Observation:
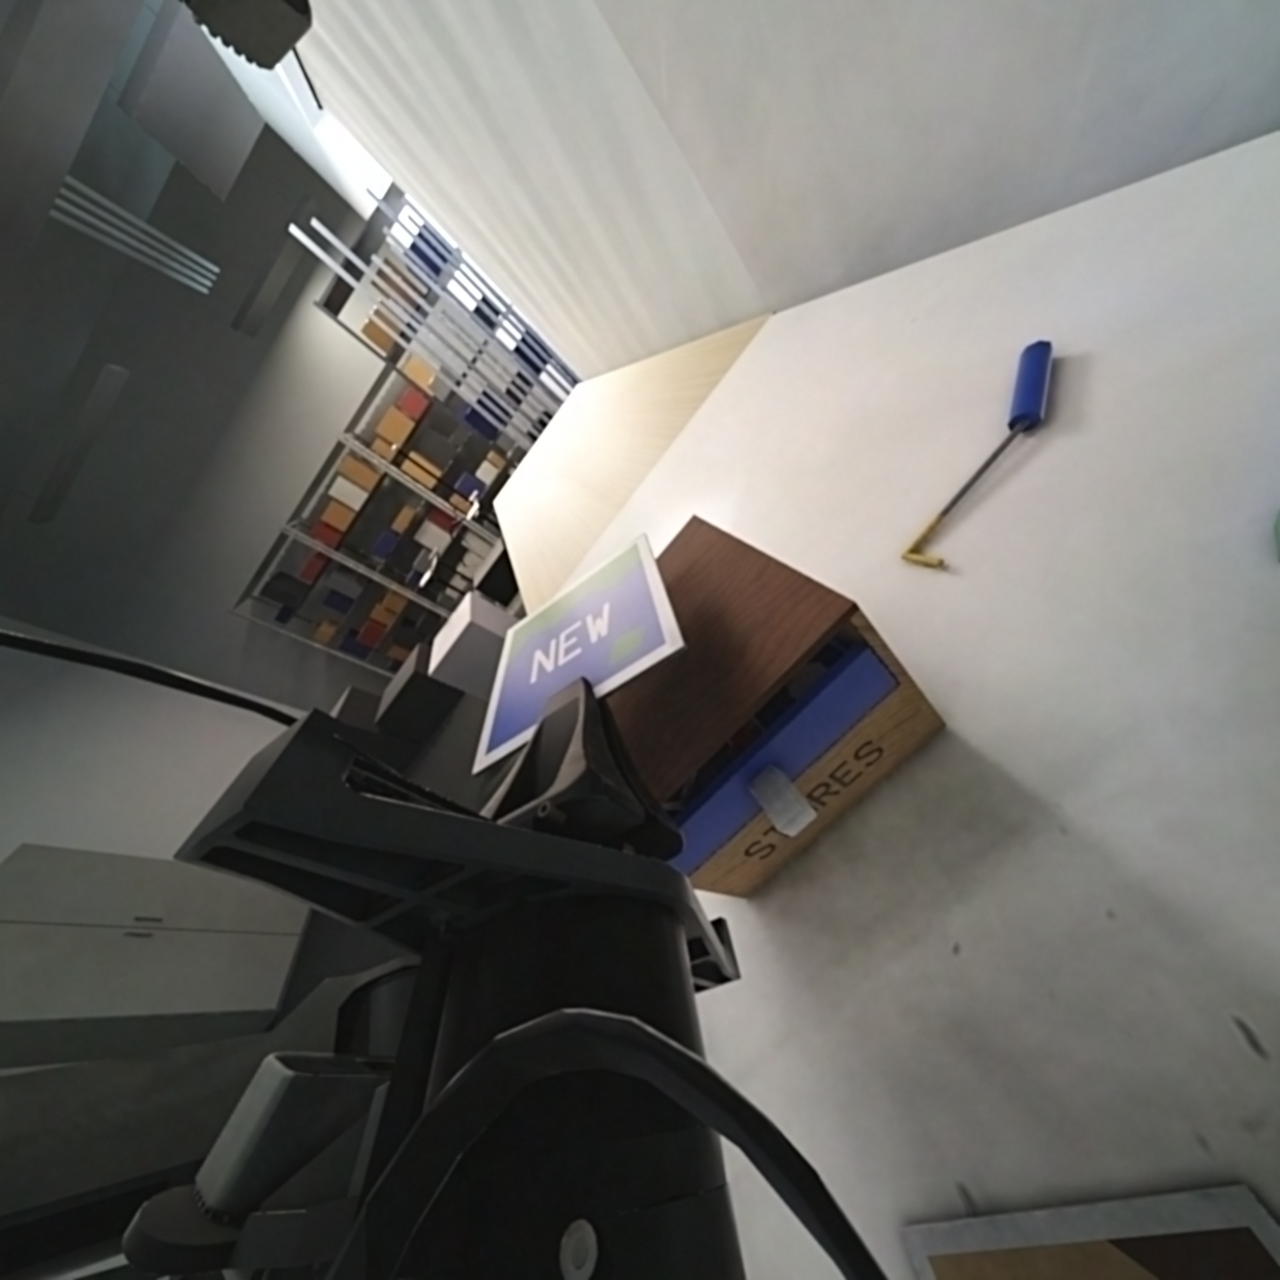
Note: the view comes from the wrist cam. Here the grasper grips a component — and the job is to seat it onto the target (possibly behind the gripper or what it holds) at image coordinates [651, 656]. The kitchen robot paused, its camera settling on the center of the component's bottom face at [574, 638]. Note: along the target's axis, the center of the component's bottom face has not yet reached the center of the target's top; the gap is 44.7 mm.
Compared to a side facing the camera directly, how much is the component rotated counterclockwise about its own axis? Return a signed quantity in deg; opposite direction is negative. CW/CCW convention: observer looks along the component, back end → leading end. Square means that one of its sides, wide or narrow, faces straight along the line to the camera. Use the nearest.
-26

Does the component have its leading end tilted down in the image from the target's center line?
yes

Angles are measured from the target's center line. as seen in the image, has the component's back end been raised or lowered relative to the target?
it's been raised.

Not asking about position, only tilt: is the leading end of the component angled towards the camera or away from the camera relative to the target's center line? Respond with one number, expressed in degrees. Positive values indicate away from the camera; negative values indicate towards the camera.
+1

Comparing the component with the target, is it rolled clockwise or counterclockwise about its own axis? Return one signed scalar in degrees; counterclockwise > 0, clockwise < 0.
-12

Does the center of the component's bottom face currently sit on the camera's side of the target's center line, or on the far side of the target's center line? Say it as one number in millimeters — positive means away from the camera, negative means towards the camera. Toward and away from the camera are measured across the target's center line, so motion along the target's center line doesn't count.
+7.0

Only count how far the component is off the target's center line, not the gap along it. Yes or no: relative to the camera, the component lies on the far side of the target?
Yes

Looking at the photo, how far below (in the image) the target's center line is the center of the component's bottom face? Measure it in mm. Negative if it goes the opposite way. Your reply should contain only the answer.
+14.5

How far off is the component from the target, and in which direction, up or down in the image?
14.5 mm down

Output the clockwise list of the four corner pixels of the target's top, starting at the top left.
[694, 512], [858, 601], [586, 869], [547, 683]

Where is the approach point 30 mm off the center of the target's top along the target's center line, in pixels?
[614, 632]

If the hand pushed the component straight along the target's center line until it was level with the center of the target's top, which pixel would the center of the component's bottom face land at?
[632, 673]

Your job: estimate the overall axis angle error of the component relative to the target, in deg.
11
